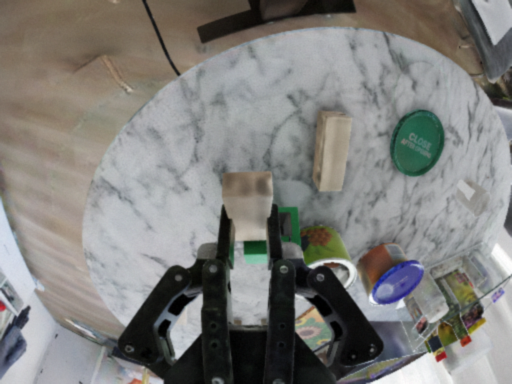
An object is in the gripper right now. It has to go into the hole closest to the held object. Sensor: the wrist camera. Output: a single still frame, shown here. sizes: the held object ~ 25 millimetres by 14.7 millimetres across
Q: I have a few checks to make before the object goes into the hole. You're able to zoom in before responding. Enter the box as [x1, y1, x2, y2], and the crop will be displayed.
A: [180, 150, 320, 290]
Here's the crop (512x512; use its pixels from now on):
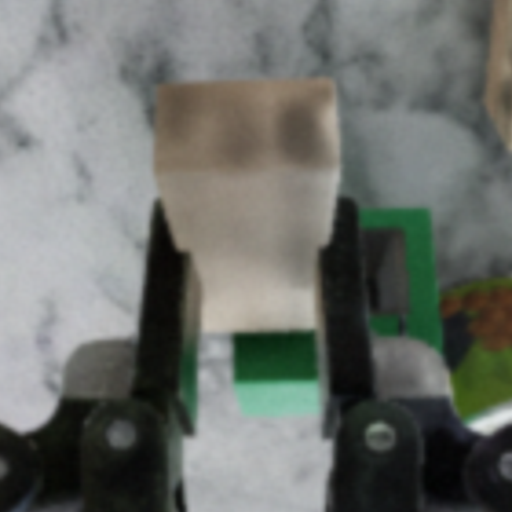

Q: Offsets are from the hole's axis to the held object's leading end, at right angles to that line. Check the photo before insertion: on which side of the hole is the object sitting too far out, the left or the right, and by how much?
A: The left, 16.3 mm

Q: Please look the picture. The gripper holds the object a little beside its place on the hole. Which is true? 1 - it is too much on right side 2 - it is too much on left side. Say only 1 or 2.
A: 2

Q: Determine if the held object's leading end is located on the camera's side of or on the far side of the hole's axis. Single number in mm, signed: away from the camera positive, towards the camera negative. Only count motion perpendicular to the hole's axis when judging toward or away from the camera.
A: -7.8

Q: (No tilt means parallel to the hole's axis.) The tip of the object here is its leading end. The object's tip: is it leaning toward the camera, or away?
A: toward

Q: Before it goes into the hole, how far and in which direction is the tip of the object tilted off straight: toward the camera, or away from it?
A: 3° toward the camera

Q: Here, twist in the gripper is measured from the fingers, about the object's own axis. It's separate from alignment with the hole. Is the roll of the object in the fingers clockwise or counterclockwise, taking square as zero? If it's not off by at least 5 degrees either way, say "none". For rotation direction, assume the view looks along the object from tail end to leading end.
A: none
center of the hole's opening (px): [334, 272]
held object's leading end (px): [258, 300]
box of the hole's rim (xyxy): [271, 234, 398, 311]
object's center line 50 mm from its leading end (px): [251, 203]
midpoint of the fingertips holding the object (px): [254, 224]
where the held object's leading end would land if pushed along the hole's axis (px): [258, 301]
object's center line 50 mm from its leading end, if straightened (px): [250, 216]
